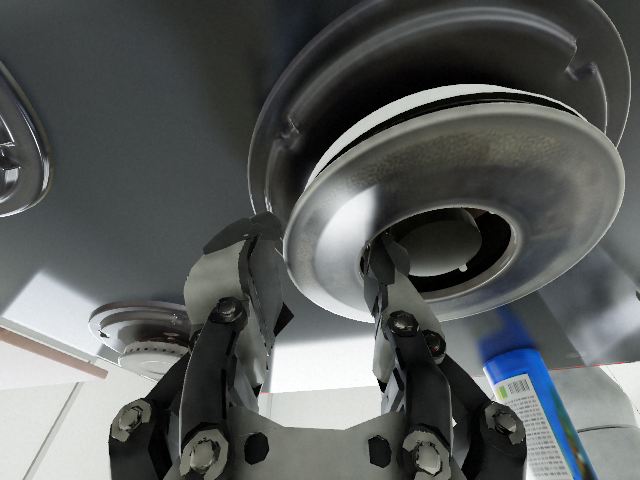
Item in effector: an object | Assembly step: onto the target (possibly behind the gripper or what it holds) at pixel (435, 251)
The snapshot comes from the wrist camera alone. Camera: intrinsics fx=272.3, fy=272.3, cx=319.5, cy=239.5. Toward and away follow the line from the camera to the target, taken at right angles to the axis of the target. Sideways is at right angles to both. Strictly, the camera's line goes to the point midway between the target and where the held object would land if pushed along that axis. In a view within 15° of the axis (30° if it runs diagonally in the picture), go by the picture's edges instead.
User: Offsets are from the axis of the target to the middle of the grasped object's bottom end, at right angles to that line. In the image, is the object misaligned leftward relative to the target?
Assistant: Yes
